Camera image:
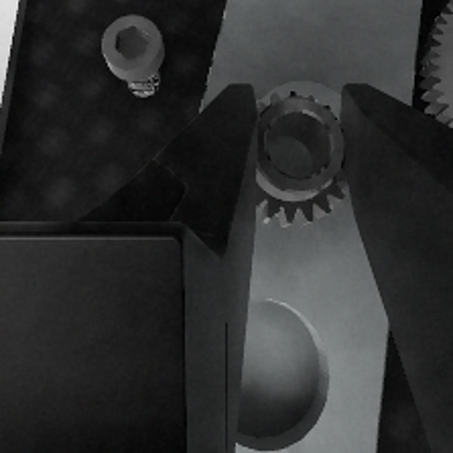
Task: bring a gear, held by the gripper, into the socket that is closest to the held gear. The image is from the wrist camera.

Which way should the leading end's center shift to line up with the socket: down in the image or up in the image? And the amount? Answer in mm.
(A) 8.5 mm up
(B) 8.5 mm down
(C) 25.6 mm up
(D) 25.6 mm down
A
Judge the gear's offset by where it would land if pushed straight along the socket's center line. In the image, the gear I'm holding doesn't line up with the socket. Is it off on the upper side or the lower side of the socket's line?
lower
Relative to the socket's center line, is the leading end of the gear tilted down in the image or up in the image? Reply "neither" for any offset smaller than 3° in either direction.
neither
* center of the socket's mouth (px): [305, 134]
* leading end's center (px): [285, 163]
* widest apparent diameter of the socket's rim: 115 px
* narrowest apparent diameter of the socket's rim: 107 px
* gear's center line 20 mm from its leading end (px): [298, 144]
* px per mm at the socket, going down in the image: 4.7
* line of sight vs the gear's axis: 11°
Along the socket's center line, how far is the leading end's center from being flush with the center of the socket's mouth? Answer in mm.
Hard to tell from nearly end-on: probably 2 to 18 mm. A side view would help.
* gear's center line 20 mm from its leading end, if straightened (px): [296, 141]
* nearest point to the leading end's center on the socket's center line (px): [313, 119]
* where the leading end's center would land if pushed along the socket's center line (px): [279, 175]
